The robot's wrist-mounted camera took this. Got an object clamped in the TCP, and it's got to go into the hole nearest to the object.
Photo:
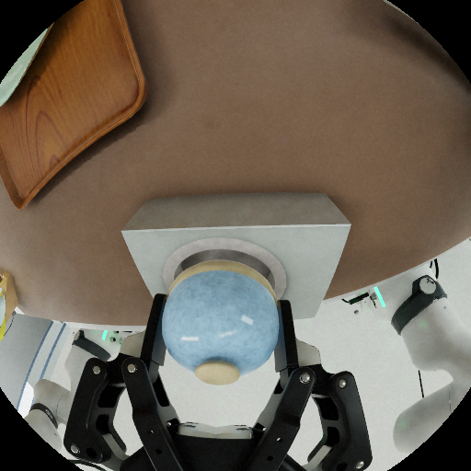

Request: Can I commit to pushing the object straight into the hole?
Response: Not yet. Swing the object's tail end 15.4° farther from the camera, pivoting on its leading end. Then guide it straight in.
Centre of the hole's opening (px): [223, 288]
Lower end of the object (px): [221, 304]
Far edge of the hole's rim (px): [221, 314]
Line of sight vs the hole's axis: 51.1°
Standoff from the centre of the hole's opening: 12.5 mm
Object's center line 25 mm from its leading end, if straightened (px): [218, 340]
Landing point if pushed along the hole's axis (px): [223, 288]
